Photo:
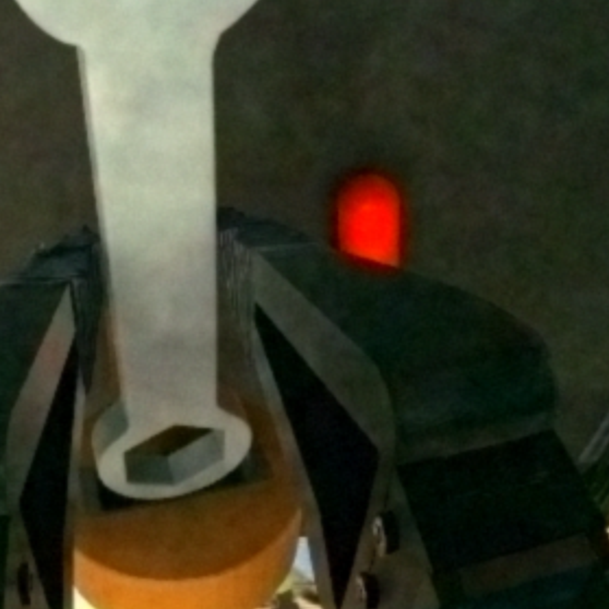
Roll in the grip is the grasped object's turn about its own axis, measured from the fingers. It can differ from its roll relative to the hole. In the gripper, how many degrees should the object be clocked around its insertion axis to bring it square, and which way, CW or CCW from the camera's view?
8° CW
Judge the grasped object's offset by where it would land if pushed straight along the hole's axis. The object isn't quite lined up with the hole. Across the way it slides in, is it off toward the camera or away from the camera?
toward
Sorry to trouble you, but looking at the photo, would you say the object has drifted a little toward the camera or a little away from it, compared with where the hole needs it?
toward
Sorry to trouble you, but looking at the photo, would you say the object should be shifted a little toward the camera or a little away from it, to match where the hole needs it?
away
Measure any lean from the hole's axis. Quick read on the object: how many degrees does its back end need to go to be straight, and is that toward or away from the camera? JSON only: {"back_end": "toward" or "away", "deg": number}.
{"back_end": "away", "deg": 8}
